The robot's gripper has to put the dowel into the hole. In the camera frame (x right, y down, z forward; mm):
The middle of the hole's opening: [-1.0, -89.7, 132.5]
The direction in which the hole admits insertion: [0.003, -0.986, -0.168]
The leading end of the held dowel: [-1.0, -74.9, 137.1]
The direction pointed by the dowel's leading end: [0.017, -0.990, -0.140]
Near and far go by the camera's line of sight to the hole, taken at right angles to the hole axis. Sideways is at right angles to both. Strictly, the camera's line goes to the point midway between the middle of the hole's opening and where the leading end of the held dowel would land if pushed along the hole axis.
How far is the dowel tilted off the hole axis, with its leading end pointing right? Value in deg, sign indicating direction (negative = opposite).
+1

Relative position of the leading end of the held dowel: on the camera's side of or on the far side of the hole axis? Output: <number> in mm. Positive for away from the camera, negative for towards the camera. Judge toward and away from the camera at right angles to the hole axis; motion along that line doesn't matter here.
+2

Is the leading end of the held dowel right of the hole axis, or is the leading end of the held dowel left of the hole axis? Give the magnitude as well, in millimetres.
0 mm

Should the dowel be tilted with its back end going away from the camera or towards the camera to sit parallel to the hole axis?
away
